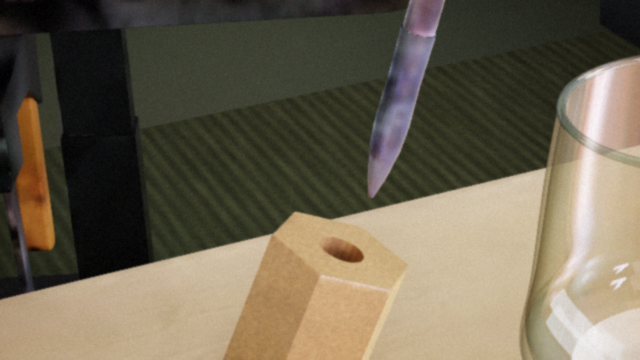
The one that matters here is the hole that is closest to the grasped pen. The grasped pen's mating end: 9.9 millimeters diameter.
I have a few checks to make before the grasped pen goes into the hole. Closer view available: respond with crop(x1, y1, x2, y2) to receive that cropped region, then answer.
crop(230, 30, 500, 300)
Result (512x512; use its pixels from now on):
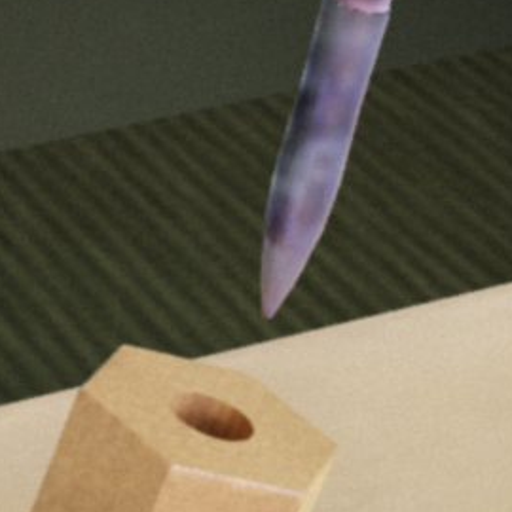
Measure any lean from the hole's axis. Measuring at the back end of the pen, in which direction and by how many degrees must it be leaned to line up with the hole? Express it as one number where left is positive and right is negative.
-5.8°
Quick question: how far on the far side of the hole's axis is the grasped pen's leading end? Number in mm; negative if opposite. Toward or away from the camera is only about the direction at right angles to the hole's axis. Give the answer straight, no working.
6.2
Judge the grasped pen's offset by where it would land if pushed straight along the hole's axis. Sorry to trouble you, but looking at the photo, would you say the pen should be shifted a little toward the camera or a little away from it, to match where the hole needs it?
toward
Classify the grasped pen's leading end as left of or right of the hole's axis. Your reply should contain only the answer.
right
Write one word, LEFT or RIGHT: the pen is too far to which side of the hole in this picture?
RIGHT
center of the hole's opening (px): (211, 416)
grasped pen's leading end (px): (266, 316)
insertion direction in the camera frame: [-0.34, 0.86, 0.38]
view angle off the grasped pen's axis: 68.3 degrees
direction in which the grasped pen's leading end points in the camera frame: [-0.25, 0.90, 0.37]
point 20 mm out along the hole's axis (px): (258, 301)
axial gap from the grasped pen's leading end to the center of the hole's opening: 15.8 mm
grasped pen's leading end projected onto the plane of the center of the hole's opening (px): (229, 405)
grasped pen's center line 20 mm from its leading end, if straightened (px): (315, 199)
